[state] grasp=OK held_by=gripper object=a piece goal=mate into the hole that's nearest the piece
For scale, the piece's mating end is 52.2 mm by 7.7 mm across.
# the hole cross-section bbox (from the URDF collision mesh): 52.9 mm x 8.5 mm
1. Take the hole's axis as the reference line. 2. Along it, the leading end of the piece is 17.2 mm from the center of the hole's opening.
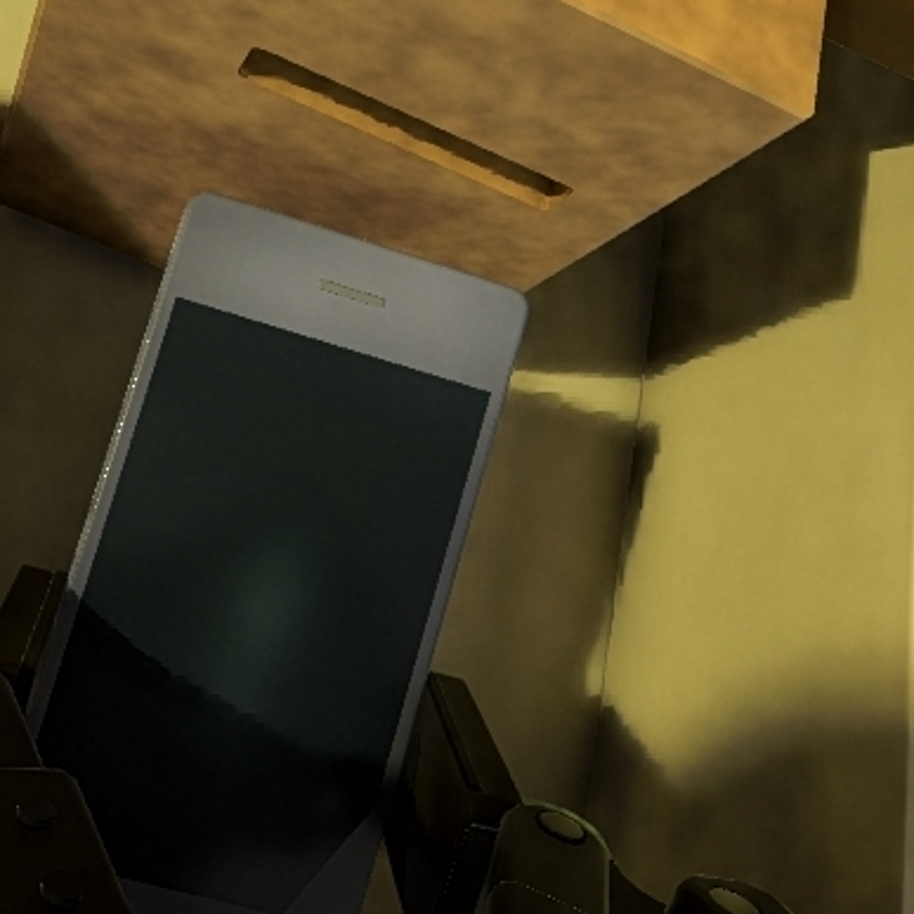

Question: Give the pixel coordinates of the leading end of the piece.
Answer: (364, 242)

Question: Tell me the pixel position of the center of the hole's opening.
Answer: (407, 132)

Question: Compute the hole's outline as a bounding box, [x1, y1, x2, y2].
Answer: [235, 44, 576, 211]

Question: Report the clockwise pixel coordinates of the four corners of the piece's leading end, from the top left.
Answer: (201, 182), (532, 291), (514, 297), (197, 193)

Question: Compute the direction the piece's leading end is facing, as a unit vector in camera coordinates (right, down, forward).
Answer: [0.29, -0.95, 0.11]

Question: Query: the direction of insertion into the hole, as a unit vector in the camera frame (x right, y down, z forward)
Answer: [0.26, -0.89, 0.37]

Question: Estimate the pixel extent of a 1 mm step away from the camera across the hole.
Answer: 3.8

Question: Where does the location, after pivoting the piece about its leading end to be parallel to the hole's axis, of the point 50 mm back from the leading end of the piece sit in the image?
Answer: (275, 571)

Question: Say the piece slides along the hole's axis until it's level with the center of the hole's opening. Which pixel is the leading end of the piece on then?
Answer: (390, 144)

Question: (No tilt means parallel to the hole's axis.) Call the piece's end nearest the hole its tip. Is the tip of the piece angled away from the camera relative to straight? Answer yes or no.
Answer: no

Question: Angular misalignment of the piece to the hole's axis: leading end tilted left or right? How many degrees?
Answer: right, 1.4°

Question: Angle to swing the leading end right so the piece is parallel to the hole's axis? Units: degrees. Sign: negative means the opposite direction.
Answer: -1.4

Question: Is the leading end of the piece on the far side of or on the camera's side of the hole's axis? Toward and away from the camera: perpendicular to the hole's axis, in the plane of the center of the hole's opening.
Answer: far side

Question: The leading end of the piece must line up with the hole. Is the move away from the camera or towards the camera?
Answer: towards

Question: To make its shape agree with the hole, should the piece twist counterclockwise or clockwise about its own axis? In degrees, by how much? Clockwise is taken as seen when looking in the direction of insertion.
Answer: clockwise, 6.7°

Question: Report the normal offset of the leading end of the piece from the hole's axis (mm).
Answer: 4.7 mm
